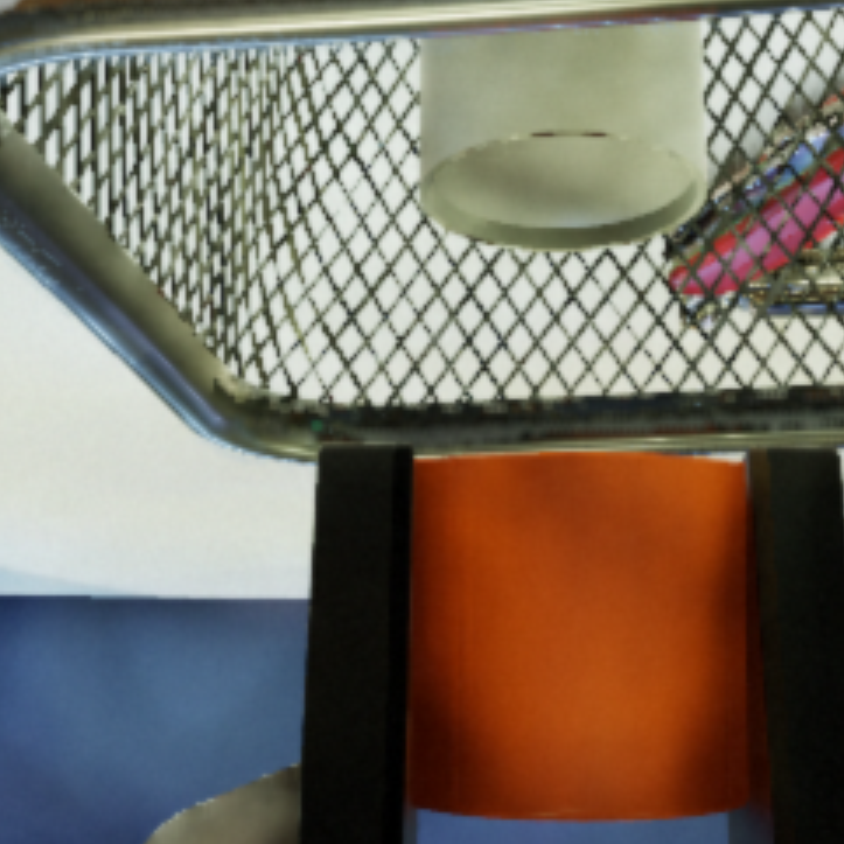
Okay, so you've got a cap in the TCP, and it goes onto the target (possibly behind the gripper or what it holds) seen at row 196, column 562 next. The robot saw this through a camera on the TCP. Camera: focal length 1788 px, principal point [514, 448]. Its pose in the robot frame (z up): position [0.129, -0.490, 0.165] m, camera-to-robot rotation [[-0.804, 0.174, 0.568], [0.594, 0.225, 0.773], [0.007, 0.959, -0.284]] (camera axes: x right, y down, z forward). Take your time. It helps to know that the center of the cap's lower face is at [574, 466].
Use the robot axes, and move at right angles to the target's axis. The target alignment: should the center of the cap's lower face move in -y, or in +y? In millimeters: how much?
+y, 4.1 mm

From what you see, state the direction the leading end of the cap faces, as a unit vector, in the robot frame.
[-0.13, -0.15, -0.98]

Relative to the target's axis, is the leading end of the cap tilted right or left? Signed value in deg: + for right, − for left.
1

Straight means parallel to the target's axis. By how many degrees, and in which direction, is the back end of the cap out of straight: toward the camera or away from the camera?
12°, away from the camera

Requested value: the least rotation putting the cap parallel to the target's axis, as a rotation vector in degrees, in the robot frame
[9, -7, 0]

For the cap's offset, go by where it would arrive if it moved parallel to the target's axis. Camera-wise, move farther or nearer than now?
Farther

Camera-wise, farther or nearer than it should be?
Nearer

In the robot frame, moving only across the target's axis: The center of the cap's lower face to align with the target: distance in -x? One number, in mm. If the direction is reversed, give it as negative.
-3.5

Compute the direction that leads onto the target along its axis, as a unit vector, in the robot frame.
[0.00, 0.00, -1.00]
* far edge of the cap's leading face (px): [574, 479]
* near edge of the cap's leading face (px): [573, 451]
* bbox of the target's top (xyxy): [418, 131, 705, 252]
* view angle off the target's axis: 66 degrees
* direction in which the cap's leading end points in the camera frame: [0.00, -1.00, 0.09]
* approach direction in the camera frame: [-0.01, -0.96, 0.28]
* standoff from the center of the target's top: 24.8 mm
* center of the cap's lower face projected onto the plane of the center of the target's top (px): [569, 168]
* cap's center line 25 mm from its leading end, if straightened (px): [580, 799]
